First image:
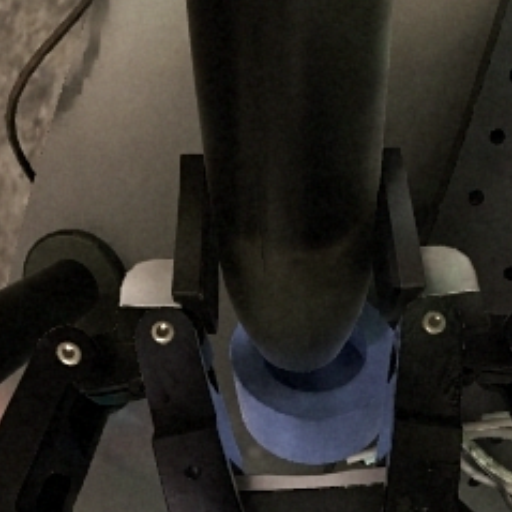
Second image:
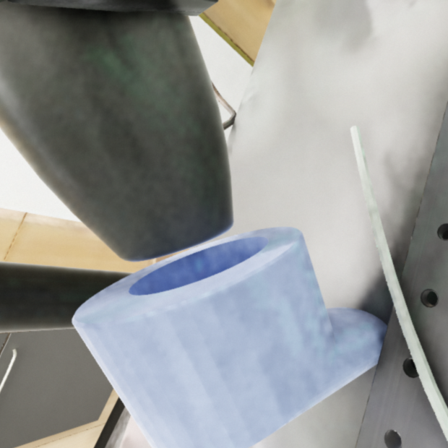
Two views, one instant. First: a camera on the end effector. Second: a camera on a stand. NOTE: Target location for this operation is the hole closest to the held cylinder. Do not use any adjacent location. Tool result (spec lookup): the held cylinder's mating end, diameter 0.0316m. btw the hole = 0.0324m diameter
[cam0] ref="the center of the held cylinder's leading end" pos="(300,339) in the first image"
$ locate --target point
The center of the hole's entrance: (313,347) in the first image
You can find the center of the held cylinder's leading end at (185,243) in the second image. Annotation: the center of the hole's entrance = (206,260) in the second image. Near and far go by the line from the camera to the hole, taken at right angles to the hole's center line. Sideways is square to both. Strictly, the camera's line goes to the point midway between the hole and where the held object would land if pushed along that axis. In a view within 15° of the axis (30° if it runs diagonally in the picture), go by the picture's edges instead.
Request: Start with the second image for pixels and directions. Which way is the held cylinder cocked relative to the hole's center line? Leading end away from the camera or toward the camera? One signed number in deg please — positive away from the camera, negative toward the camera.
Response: -0.7
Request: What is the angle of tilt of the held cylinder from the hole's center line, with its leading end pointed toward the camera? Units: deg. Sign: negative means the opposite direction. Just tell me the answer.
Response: 0.7
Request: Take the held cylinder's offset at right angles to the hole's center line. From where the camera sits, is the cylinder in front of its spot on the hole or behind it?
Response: behind
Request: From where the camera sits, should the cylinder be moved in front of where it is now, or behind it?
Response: in front
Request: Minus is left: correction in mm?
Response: 2.7 mm
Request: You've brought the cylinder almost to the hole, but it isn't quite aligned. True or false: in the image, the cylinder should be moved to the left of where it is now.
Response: False
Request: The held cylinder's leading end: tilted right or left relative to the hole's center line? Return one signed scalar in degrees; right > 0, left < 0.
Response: -0.2
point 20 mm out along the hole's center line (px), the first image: (313,310)
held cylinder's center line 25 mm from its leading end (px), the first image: (297,288)
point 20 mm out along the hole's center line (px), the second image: (173,184)
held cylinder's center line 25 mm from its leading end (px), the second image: (141,144)
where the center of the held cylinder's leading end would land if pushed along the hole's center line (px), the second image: (193,262)
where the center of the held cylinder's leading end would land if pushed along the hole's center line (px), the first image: (300,349)
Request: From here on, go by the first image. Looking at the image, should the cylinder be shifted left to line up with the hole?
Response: No
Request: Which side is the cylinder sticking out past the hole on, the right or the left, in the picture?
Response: left
